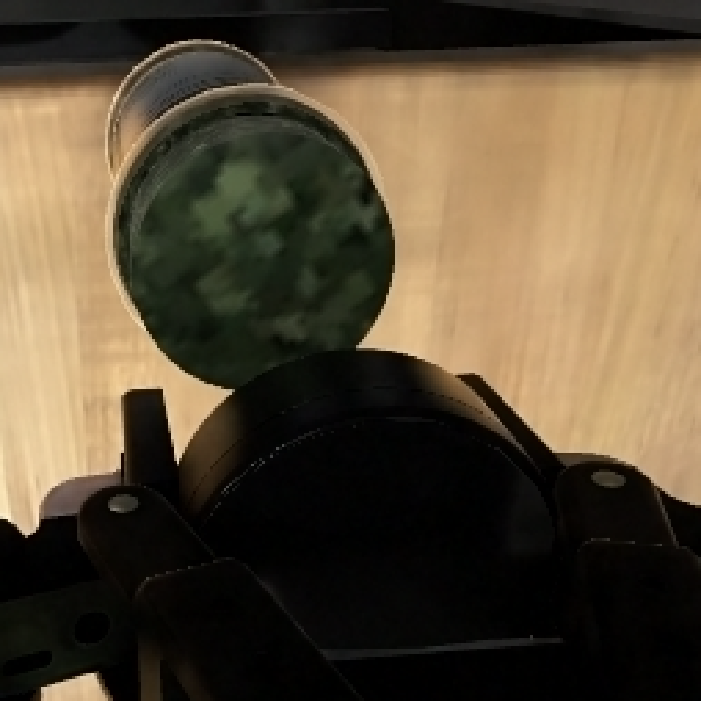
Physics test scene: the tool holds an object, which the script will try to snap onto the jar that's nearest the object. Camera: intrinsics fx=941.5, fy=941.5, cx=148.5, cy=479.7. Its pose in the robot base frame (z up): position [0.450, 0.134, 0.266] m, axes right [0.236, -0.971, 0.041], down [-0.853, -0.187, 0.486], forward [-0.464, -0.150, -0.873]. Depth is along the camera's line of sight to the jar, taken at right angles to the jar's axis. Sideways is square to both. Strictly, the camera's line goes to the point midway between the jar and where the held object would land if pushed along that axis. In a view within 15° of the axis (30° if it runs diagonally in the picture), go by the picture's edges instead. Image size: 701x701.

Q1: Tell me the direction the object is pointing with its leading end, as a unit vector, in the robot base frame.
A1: [0.00, 0.00, -1.00]
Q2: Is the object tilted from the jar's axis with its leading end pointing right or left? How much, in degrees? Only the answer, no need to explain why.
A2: 0°
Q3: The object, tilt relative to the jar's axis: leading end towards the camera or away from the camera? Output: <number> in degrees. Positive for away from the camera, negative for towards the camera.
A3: 0
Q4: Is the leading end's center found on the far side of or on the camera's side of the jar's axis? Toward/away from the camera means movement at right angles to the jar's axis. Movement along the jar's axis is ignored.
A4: Far side
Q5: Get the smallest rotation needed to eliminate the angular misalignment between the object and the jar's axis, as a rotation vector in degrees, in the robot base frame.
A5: [0, 0, 0]
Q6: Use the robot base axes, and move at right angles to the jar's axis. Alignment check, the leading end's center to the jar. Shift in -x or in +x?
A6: +x
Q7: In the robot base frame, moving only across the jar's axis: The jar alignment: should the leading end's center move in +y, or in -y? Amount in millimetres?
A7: +y, 14.7 mm
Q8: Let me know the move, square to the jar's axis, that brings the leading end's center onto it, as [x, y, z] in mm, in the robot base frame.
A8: [24.3, 14.7, 0.0]
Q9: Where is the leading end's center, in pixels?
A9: (338, 507)
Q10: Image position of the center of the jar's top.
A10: (263, 271)
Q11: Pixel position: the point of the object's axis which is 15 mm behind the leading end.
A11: (362, 566)
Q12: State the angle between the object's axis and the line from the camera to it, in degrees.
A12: 33°
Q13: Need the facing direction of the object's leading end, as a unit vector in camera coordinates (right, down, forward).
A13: [-0.04, -0.49, 0.87]
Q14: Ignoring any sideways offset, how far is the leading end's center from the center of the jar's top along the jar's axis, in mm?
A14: 27.3 mm
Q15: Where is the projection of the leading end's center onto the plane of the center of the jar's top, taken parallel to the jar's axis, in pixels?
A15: (303, 426)
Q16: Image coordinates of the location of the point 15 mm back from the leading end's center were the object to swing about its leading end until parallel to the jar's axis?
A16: (363, 566)
